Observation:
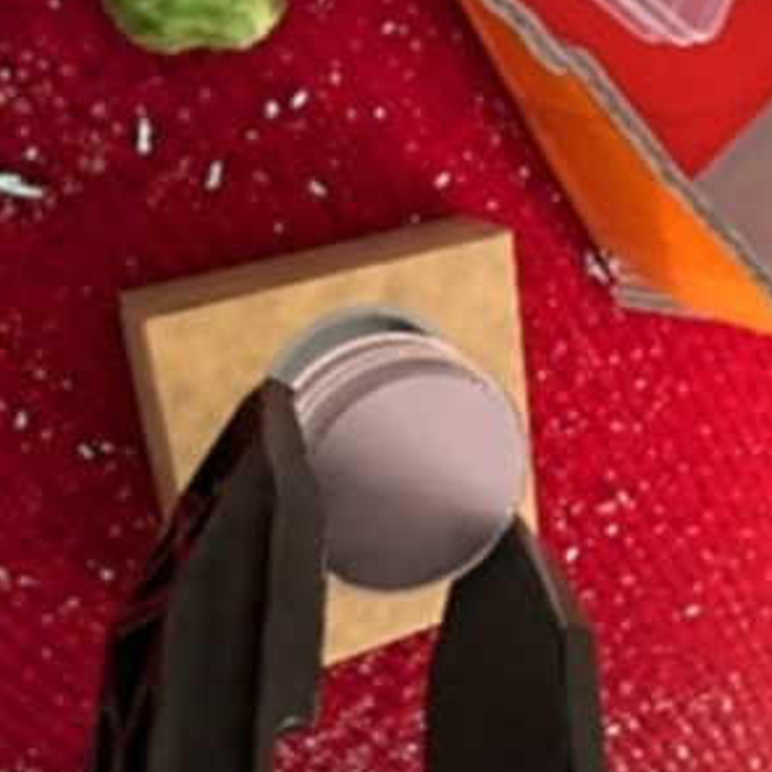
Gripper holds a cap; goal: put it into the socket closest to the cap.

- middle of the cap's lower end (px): (380, 449)
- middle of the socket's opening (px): (362, 418)
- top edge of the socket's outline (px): (360, 314)
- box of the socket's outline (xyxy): [260, 313, 456, 517]
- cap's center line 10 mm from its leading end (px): (405, 477)
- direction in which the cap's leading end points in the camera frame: [-0.42, -0.24, 0.88]
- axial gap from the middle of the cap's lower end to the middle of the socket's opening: 36.1 mm
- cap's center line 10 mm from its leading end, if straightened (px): (410, 472)
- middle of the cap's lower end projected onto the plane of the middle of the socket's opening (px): (294, 384)
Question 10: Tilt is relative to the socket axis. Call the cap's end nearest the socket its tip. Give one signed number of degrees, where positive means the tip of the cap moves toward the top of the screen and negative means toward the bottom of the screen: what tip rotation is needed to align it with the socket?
-4
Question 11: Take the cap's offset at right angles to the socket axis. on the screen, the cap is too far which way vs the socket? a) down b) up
b
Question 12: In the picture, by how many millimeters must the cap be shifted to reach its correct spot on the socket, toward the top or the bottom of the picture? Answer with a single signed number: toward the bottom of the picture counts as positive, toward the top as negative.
+9.0 mm
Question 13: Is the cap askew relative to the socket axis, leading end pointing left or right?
right
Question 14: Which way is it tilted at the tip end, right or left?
right
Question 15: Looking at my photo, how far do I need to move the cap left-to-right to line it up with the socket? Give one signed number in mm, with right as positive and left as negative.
+13.5 mm
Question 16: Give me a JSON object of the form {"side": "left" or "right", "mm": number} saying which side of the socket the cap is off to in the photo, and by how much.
{"side": "left", "mm": 13.5}
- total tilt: 6°
